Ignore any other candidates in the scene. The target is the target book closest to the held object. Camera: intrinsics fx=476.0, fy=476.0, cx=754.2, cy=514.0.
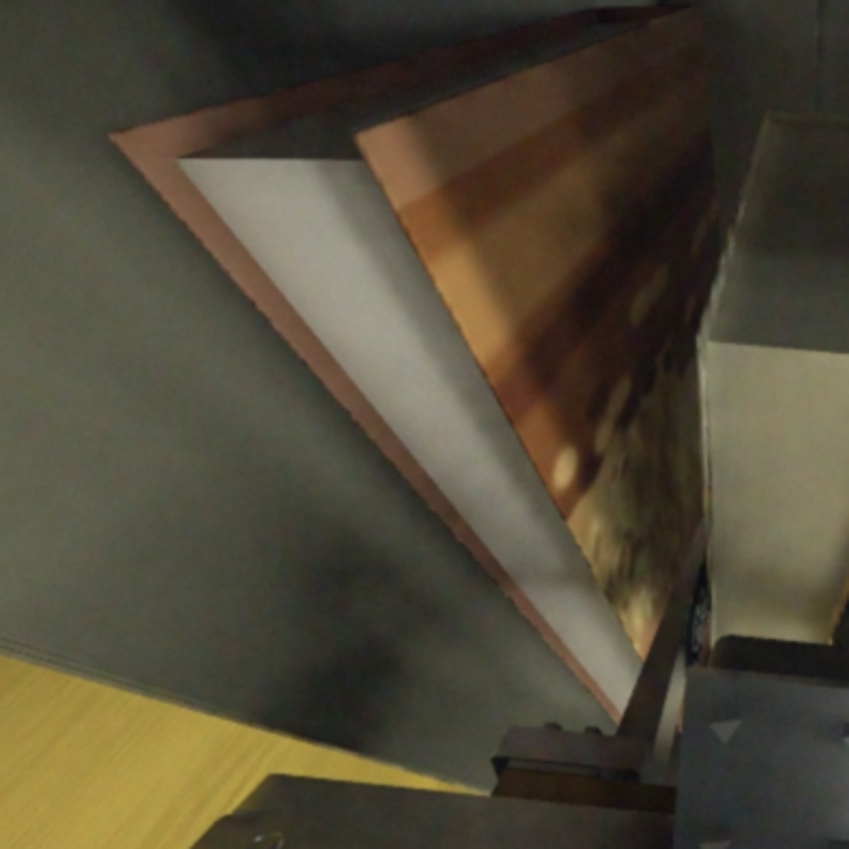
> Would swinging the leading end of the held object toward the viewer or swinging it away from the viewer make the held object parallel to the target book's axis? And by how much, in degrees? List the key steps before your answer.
If it were straight, the held object would be seen about 80° from end-on
It's seen about 87° from end-on
Its back end leans 87 - 80 = 7° away from the viewer, so its leading end points toward the viewer
Final answer: away, 7°

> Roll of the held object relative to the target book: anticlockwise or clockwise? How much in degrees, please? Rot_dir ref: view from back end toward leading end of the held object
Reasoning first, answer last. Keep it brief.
Across its leading end, its midline runs from (710, 648) to (751, 374)
Matched to the target book, that would run from (710, 650) to (752, 372)
So it's rolled about 1° clockwise
Final answer: clockwise, 1°

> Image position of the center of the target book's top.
(691, 456)

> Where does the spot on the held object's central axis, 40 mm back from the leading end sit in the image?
(821, 486)

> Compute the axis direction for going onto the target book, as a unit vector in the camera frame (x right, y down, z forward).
[-0.98, -0.11, 0.14]

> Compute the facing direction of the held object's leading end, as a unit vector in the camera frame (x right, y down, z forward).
[-1.00, -0.10, 0.01]

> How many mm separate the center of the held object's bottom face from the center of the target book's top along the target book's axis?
19.1 mm

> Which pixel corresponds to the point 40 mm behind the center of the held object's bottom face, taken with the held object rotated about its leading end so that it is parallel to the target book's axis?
(821, 486)

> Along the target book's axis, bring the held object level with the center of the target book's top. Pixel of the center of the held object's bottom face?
(696, 474)
